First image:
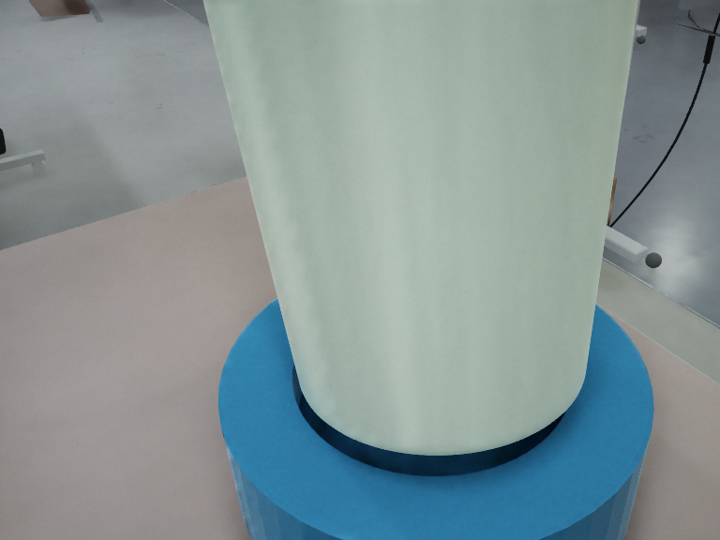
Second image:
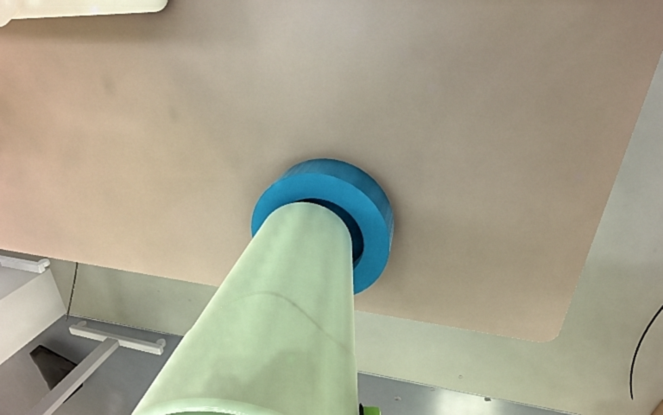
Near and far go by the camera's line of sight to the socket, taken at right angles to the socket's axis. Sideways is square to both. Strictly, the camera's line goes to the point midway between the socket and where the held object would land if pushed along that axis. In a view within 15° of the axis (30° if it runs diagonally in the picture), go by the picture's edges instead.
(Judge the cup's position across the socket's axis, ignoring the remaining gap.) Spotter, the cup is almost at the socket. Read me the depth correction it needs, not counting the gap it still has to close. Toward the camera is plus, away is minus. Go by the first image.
-6.8 mm
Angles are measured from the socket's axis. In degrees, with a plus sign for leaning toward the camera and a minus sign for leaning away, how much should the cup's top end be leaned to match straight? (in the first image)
+7.7°
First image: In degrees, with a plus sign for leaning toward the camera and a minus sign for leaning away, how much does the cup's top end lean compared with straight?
-7.7°
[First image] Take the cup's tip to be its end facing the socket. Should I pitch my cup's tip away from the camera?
Yes.
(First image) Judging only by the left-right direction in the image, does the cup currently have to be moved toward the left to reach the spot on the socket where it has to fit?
Yes
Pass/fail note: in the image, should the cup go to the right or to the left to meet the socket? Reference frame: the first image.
To the left
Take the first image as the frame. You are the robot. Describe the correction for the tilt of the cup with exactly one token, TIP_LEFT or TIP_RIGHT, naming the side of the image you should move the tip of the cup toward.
TIP_LEFT
